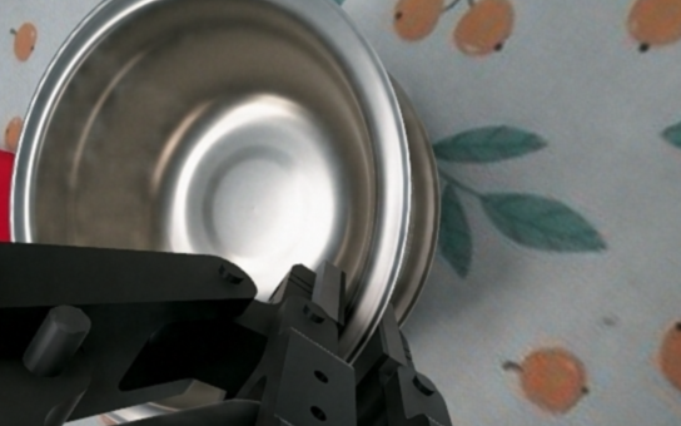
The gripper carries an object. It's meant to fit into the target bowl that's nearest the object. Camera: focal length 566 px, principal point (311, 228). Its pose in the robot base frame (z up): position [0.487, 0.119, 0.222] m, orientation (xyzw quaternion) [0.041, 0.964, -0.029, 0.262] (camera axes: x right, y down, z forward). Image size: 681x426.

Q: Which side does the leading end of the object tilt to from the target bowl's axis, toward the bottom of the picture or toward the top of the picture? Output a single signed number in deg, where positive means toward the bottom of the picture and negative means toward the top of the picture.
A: 1

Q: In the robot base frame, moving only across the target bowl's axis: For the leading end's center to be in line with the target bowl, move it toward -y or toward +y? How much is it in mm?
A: -y, 0.8 mm

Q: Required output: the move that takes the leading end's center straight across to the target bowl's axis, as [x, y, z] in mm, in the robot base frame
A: [6.3, -0.8, 0.0]

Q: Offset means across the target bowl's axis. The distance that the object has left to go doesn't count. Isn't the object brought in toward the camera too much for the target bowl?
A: Yes

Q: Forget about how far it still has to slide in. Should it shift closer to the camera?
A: No

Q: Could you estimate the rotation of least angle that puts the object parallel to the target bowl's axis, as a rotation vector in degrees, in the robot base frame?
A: [0, 6, 0]

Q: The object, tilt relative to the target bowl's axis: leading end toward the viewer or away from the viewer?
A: Away

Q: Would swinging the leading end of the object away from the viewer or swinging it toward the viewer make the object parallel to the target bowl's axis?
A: Toward
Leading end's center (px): (256, 208)
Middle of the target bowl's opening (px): (268, 210)
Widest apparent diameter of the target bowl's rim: 318 px
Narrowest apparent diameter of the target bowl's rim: 261 px
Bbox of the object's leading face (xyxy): [174, 107, 352, 311]
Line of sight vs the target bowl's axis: 35°
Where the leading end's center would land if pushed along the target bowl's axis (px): (282, 211)
